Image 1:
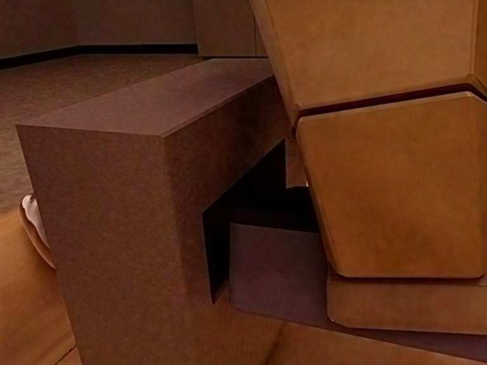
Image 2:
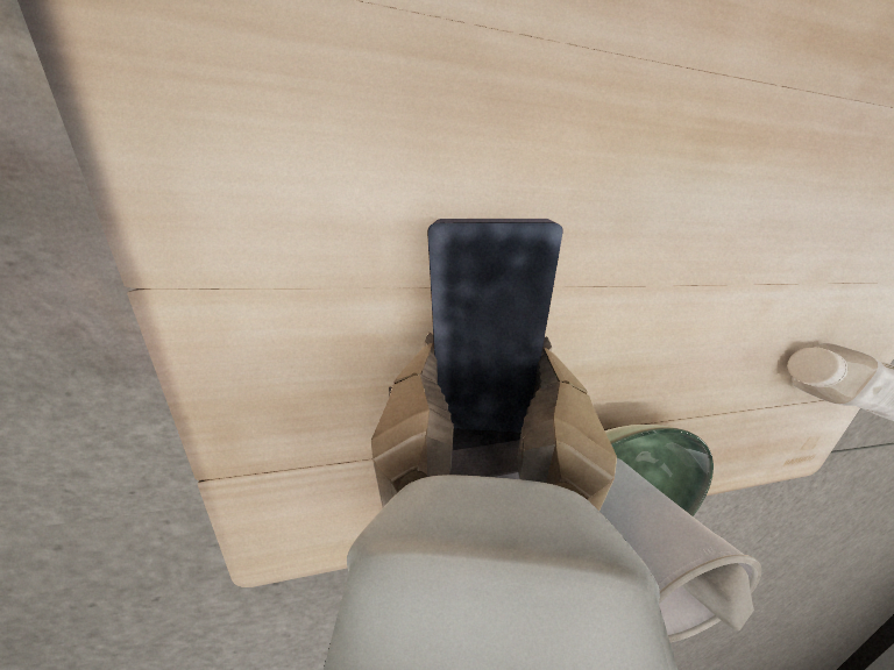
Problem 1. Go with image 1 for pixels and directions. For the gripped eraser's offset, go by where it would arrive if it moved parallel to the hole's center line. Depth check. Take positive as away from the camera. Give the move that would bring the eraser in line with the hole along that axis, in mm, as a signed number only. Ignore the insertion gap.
-1.6

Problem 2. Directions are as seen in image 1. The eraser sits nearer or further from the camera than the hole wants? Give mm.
Further, 1.6 mm.

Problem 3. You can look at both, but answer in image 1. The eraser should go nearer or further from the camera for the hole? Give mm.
Nearer, 1.6 mm.

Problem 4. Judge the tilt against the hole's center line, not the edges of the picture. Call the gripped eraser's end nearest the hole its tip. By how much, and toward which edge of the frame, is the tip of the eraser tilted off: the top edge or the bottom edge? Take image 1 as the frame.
3° toward the bottom edge

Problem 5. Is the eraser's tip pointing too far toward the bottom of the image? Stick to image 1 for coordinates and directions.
Yes

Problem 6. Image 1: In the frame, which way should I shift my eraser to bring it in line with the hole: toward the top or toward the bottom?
top

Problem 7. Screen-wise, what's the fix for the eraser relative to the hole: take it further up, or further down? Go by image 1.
Take it further up on the screen.

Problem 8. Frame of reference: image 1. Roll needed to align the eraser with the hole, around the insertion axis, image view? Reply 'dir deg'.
ccw 18

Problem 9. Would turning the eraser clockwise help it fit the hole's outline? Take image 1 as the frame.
No.

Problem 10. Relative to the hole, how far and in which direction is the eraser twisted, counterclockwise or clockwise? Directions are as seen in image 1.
It's twisted 18° clockwise.
